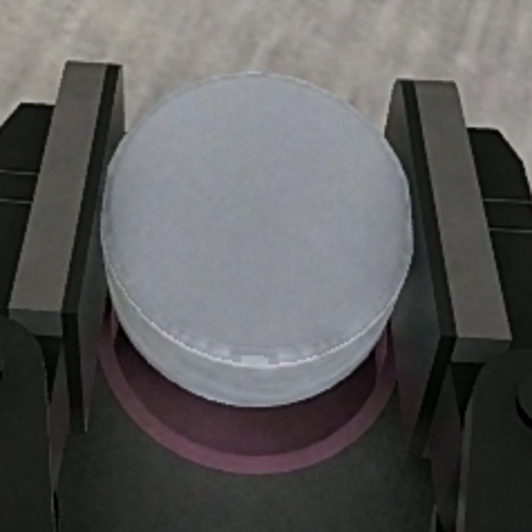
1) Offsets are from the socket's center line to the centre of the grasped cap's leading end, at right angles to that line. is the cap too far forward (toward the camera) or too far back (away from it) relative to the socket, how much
too far forward, 0.6 mm

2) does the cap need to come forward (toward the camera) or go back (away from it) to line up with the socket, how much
back, 0.6 mm

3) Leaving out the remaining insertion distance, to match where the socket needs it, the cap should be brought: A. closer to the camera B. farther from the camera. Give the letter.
B

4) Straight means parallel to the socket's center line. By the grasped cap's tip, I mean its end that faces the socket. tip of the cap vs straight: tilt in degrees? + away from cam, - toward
+10°

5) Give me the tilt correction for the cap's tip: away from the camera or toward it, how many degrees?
Toward the camera, 10°

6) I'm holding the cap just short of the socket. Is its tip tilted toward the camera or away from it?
Away from the camera.
